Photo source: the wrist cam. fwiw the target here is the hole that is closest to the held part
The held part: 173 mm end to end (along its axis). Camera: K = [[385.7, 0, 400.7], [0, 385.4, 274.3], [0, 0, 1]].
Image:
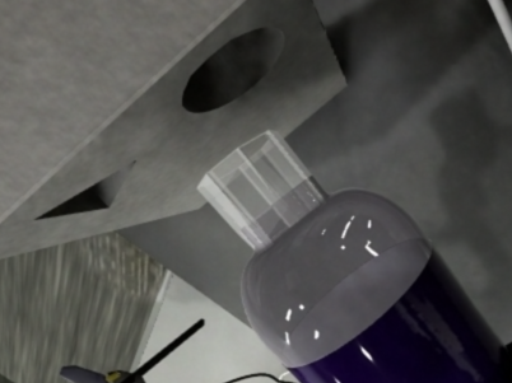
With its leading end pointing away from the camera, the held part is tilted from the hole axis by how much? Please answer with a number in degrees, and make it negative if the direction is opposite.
-3
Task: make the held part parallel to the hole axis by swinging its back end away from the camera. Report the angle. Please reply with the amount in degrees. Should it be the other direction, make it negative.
-3
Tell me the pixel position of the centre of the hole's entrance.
x=235, y=72
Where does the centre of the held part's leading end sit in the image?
x=238, y=158
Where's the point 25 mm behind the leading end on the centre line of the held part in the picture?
x=311, y=246
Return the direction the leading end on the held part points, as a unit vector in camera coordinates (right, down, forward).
[-0.58, -0.75, -0.30]
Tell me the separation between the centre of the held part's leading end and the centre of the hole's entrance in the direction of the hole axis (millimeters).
13.5 mm
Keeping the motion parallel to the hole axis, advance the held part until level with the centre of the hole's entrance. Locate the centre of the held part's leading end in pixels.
x=193, y=106
